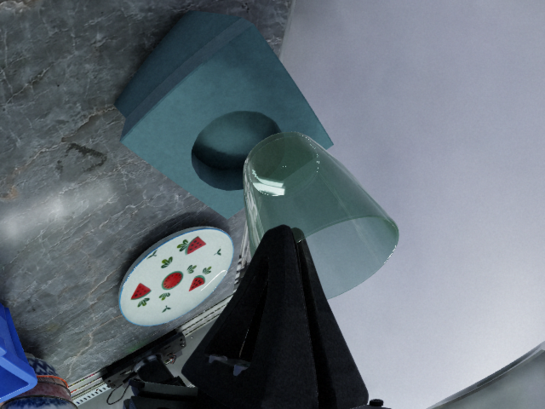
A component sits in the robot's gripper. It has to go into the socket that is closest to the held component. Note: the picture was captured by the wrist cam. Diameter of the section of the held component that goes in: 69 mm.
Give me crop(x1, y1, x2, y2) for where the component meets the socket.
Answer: crop(150, 40, 390, 280)
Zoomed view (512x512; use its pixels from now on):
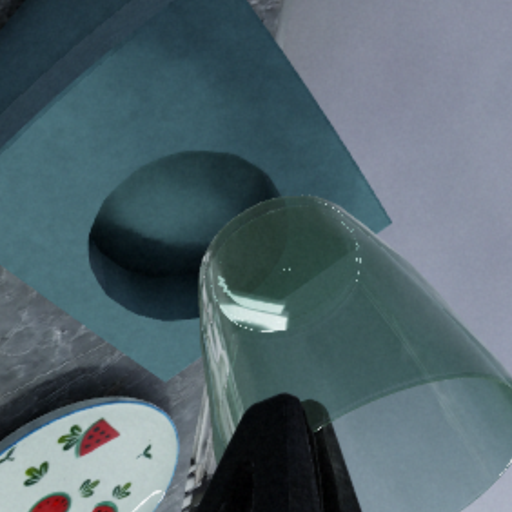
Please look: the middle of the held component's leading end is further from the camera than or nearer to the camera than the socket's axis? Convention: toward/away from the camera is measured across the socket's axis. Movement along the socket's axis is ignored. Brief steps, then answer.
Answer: Leading end at (282,266), socket at (191,243)
Gap along the axis ≈ 10.8 mm
Pushed straight in, it lands at (273,249)
Its miss has a component of 39.3 px further from the camera
Scale that way ≈ 2.22 px/mm
Offset = 39.3 / 2.22 = 17.7 mm
Final answer: Further
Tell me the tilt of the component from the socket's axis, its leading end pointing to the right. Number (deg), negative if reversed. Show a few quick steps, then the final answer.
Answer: Leading end at (282,266)
50 mm back along its center line: (332,369)
If it were straight, that would be at (336,368)
The difference has a component of 3.0 px to the left
At about 3.41 px/mm, that's 3.0 / 3.41 = 0.9 mm
Its back end leans asin(0.9 / 50) = 1° that way, so its leading end points to the right
Final answer: 1
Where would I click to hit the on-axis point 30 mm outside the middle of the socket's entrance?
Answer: (211,298)
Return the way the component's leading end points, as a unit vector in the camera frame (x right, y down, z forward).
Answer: [-0.27, -0.69, 0.67]
